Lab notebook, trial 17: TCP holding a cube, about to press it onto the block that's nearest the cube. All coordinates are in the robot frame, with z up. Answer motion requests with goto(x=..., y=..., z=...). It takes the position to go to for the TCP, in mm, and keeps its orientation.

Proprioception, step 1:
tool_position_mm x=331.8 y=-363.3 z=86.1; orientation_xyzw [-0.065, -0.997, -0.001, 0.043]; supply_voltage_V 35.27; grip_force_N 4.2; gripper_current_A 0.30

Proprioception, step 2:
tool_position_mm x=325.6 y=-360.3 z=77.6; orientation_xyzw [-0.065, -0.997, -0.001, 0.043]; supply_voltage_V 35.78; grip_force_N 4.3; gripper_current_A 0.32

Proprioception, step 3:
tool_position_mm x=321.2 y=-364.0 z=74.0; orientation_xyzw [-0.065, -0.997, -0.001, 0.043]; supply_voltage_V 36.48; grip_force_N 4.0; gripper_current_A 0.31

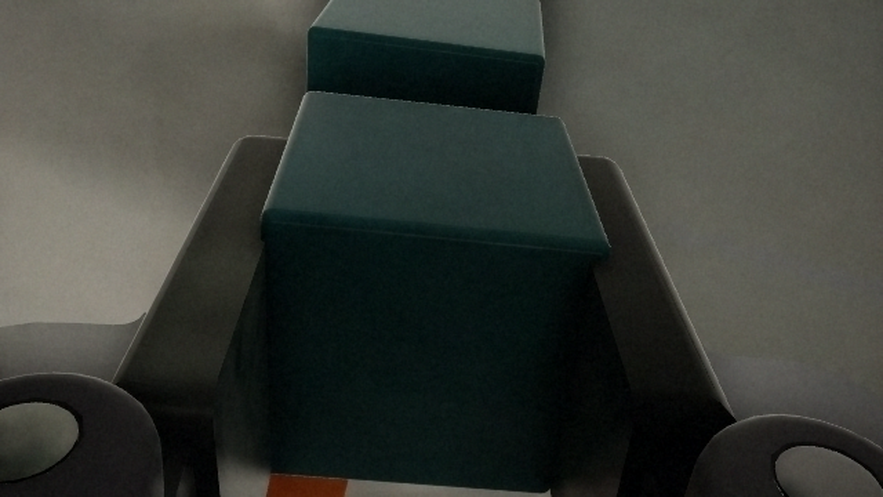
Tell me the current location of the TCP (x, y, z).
x=321.2 y=-364.0 z=74.0
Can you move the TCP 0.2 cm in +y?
goto(x=321.2, y=-362.0, z=74.0)
